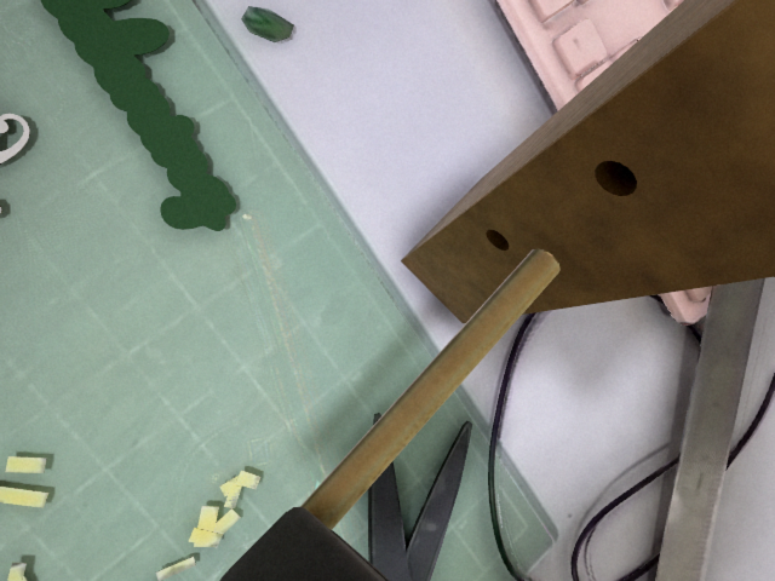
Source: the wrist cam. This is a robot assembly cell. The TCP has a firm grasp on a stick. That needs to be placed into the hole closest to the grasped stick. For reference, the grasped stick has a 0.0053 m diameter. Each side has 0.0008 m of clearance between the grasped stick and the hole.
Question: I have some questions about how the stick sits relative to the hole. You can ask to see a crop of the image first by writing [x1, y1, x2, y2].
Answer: [380, 50, 730, 400]
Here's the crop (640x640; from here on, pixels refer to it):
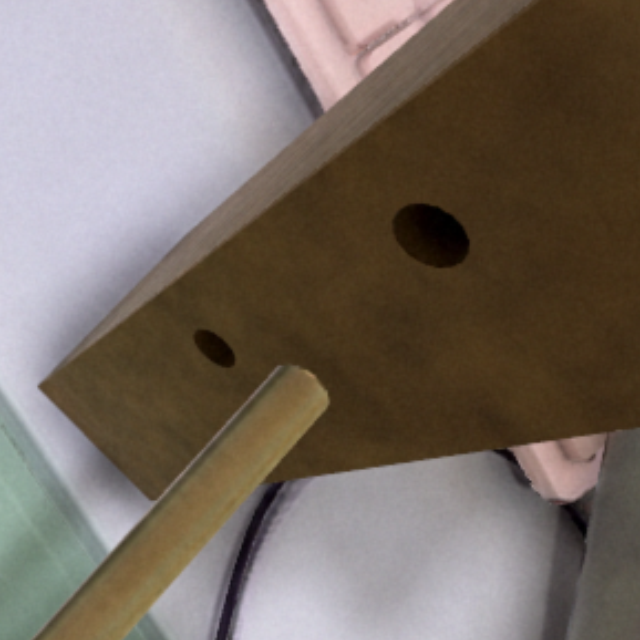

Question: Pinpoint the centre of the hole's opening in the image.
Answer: (429, 236)

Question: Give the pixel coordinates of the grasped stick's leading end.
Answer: (306, 382)

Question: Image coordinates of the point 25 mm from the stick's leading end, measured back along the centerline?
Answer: (113, 598)

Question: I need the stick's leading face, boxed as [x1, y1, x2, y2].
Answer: [279, 360, 333, 405]

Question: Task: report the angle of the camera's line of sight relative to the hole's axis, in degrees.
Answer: 49.9 degrees

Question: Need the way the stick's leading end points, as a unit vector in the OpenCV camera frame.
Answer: [0.68, -0.71, 0.16]

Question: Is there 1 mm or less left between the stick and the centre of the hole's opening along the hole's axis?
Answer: no

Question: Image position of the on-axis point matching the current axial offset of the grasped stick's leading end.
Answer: (318, 363)

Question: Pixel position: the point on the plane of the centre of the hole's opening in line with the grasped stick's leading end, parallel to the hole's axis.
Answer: (412, 260)

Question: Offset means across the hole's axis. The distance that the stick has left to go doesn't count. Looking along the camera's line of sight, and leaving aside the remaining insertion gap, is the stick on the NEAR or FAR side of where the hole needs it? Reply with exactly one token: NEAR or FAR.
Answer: FAR

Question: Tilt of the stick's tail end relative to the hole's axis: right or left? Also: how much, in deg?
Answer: left, 0.6 degrees

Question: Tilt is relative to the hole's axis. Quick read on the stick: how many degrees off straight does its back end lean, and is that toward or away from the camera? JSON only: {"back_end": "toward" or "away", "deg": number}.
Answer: {"back_end": "away", "deg": 4.4}
